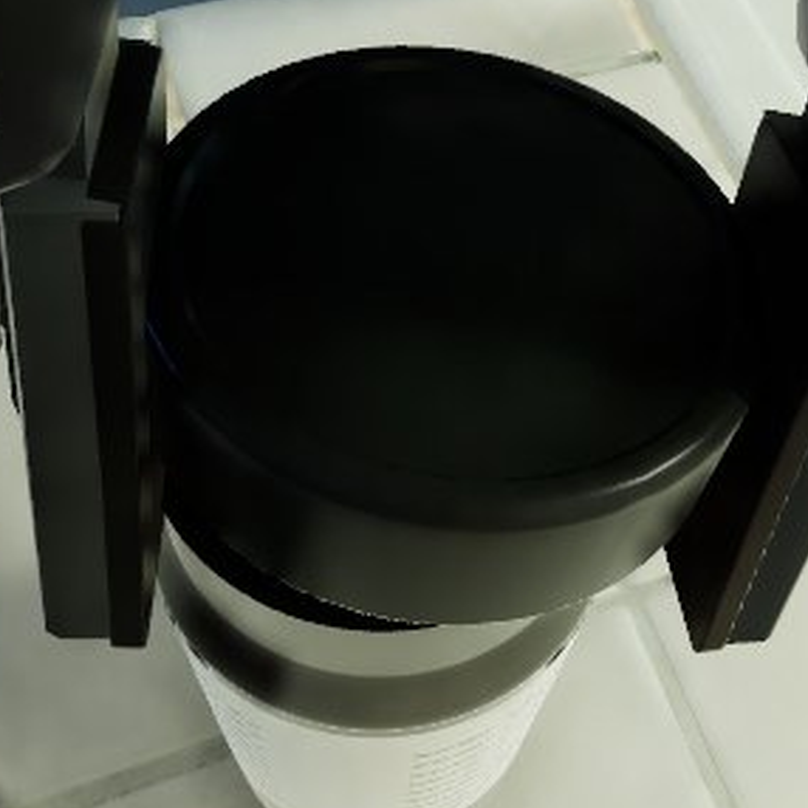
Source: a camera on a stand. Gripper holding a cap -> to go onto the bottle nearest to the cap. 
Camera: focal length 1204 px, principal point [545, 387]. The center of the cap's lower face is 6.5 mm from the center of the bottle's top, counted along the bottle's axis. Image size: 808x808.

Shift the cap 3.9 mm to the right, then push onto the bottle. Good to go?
No. That move goes the wrong way. Tilt the cap's top 4° to the left and 9° toward the viewer, pivoting on its lower end. Move the cap 3.9 mm to the left. Then push it straight on.

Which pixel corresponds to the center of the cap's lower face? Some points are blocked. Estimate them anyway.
[440, 366]

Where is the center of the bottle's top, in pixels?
[388, 398]

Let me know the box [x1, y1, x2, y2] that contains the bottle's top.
[137, 203, 623, 631]

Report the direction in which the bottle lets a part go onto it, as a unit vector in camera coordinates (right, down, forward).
[-0.13, 0.48, 0.87]

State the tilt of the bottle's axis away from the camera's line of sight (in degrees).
28°

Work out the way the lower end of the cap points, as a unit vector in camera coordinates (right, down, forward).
[-0.20, 0.60, 0.77]

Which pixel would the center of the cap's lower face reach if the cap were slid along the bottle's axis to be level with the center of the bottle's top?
[436, 405]

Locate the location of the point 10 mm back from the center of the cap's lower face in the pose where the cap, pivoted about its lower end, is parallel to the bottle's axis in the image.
[447, 297]
